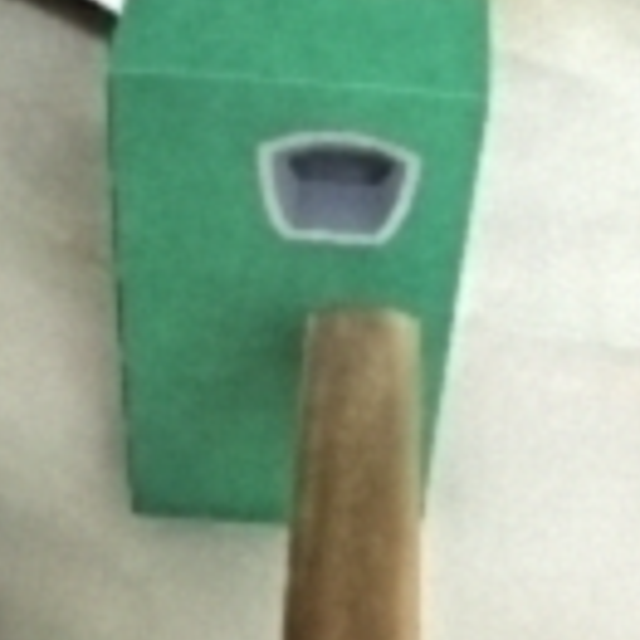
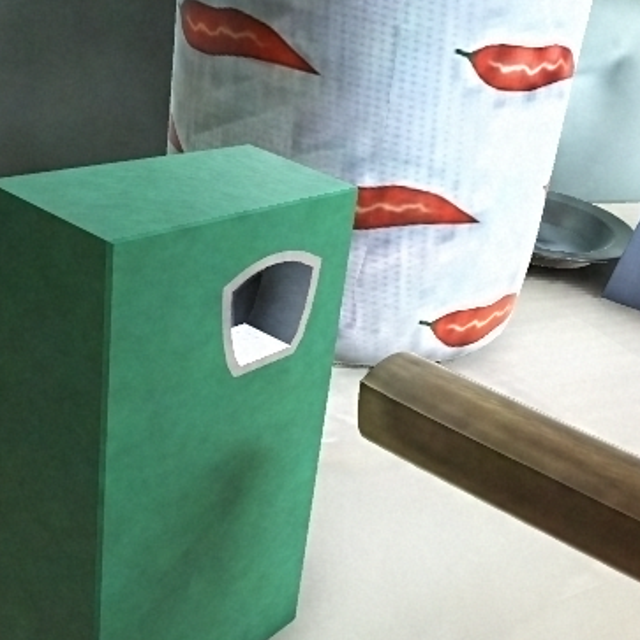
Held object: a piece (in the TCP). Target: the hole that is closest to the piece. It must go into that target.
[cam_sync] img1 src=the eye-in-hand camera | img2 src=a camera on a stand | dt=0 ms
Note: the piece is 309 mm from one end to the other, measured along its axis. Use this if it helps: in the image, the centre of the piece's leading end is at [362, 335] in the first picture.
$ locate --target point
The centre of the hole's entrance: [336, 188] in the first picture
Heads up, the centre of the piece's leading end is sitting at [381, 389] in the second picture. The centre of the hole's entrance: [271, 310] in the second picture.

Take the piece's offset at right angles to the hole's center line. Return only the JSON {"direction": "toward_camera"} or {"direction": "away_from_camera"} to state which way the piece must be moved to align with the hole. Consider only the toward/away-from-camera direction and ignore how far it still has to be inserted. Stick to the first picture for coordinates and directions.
{"direction": "toward_camera"}
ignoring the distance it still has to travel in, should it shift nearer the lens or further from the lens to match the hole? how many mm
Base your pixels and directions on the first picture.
nearer the lens, 7.3 mm
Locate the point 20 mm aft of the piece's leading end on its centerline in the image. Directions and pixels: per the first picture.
[356, 456]
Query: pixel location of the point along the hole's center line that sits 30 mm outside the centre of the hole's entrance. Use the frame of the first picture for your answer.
[322, 352]
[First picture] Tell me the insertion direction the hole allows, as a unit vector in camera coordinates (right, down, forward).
[0.00, -0.82, 0.58]
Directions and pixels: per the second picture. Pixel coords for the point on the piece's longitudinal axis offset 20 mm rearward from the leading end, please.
[488, 443]
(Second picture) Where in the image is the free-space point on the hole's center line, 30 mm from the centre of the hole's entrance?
[422, 385]
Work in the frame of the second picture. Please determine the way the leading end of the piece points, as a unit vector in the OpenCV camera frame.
[-0.83, -0.36, 0.42]
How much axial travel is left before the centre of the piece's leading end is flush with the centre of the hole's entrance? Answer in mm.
20.0 mm
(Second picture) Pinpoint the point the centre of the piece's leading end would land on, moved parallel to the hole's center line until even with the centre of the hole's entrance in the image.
[287, 341]
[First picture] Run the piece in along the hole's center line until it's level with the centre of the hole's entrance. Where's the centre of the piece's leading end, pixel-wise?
[369, 230]
